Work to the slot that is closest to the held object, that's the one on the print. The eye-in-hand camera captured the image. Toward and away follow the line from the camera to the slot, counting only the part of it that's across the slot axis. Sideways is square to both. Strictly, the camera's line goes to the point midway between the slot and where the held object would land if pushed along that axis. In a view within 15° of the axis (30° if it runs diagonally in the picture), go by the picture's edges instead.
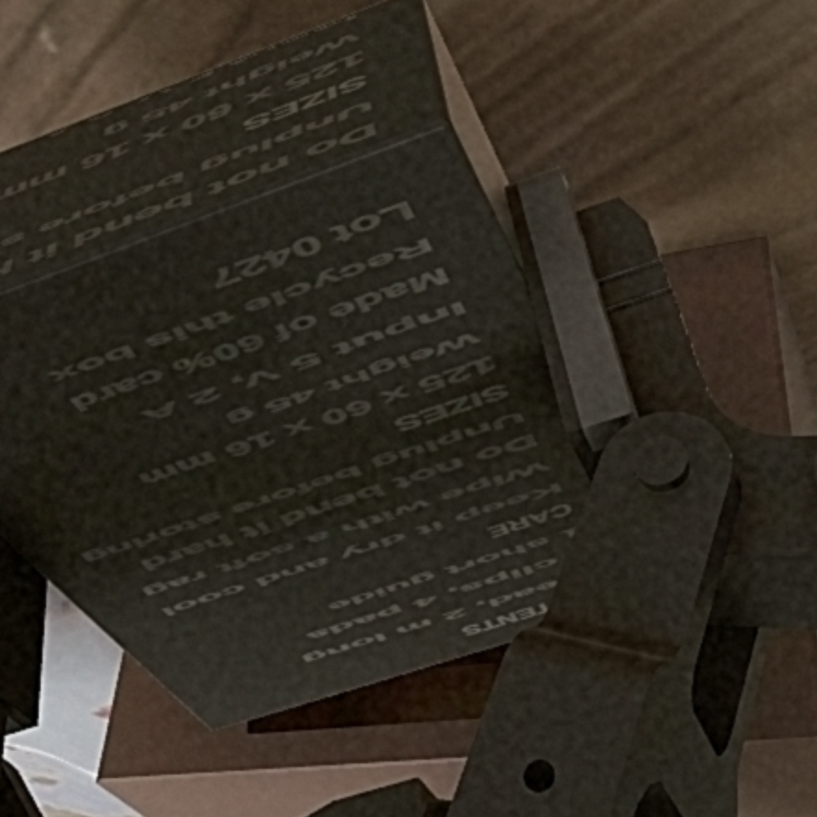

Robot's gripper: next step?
Twist the held object 12° clockwise, as seen from its rear end. Shift the held object 2.0 mm away from the camera. Then slide it straight in.
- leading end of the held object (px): [425, 595]
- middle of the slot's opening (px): [461, 642]
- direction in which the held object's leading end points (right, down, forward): [0.37, 0.65, 0.66]
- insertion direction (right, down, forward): [0.38, 0.63, 0.68]
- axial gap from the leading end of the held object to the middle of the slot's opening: 19.4 mm
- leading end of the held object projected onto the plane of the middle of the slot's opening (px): [469, 651]
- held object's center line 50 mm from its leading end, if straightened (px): [280, 411]
